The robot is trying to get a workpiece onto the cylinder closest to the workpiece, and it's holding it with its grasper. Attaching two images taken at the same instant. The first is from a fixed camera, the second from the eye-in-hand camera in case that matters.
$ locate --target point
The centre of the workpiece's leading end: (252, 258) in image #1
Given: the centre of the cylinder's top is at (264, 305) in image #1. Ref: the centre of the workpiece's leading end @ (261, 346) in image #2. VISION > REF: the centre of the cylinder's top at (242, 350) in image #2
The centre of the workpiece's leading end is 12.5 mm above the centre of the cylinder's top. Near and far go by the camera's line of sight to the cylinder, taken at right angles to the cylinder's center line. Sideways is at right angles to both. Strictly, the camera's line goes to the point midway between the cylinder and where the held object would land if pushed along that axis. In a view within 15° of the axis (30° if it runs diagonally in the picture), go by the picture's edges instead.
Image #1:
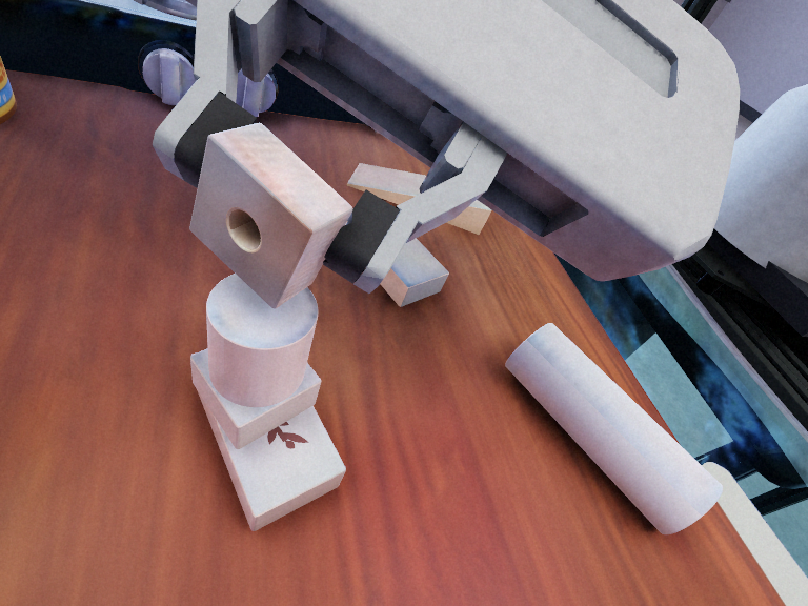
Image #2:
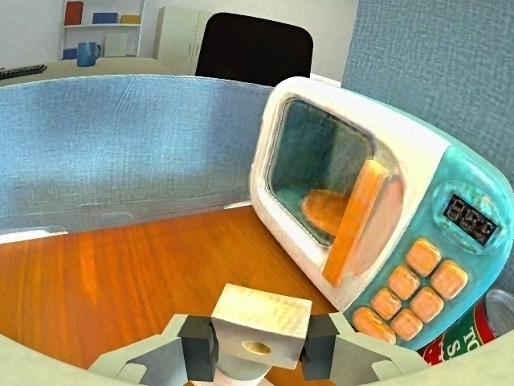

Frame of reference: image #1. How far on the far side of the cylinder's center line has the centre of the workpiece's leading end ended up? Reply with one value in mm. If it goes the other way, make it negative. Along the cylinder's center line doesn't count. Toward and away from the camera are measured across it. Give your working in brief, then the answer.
Image #1: bottom at (252, 258), cylinder at (264, 305)
Image #2: bottom at (261, 346), cylinder at (242, 350)
Let g be the gap along the axis, d the offset away from image #1's camera, and s the offset to the right in image #1
s ≈ -3.9 mm
In image #1 it looks 11.8 mm out along the axis: 0.66 g + 0.75 d + 0.02 s = 11.8
In image #2 it looks 4.7 mm out along the axis: 0.41 g - 0.63 d - 0.66 s = 4.7
Solving: g = 12.6 mm, d = 4.8 mm
Answer: +4.8
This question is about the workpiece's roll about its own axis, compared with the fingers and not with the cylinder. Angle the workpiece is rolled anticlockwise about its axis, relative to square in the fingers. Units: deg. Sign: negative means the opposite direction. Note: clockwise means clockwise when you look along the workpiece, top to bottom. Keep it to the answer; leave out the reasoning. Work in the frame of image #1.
-16
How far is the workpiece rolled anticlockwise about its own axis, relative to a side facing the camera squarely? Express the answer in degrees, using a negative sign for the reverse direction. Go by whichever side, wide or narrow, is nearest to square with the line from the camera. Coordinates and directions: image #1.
-31
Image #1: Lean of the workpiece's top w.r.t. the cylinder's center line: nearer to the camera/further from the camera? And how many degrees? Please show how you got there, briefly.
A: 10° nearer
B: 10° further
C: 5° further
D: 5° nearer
If it were straight, the workpiece would be seen about 47° from end-on
It's seen about 42° from end-on
Its top leans 47 - 42 = 5° nearer to the camera, so its bottom points further from the camera
Answer: D
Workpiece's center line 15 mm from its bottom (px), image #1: (267, 217)
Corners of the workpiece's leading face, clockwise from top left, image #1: (187, 229), (233, 210), (312, 284), (273, 311)
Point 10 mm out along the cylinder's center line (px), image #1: (267, 279)
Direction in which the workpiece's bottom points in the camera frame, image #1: [-0.47, 0.56, 0.68]
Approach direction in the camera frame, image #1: [-0.29, 0.66, 0.69]
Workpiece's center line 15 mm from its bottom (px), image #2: (262, 329)
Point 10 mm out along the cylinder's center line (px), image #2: (246, 342)
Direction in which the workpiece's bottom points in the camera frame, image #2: [0.00, 0.85, 0.53]
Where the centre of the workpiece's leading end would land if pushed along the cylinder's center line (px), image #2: (255, 357)
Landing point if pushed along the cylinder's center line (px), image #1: (250, 291)
